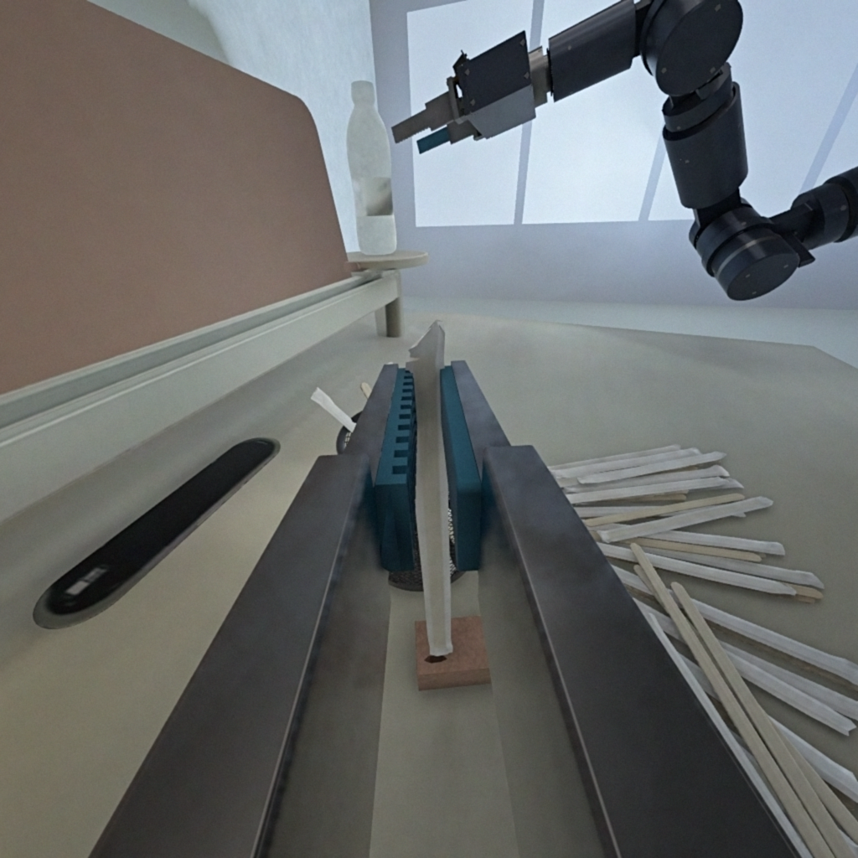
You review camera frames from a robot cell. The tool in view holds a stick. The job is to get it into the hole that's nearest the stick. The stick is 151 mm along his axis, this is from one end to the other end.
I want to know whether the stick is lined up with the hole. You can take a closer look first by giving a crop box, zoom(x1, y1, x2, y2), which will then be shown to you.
zoom(380, 600, 480, 700)
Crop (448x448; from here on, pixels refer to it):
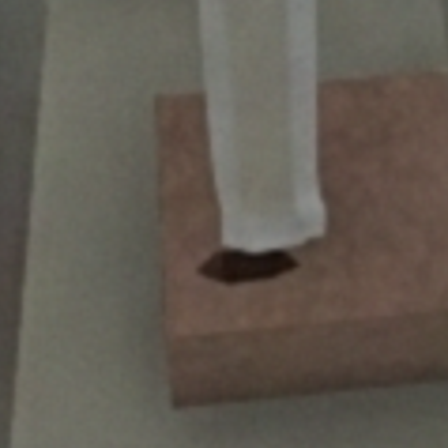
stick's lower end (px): (272, 238)
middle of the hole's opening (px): (248, 264)
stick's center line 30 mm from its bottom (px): (264, 78)
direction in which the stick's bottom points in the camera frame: [0.04, 0.84, 0.54]
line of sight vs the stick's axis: 24 deg
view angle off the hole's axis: 24 deg
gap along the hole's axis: 17 mm
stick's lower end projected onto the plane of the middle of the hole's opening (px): (274, 318)
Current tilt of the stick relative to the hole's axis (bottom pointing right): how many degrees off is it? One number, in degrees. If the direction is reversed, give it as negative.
1
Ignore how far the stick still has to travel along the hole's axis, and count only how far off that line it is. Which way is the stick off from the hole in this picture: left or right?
right
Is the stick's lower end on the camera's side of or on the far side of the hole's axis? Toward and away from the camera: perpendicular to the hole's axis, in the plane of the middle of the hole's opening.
camera's side
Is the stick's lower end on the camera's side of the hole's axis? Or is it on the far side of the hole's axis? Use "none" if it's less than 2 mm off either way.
camera's side
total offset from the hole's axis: 6 mm
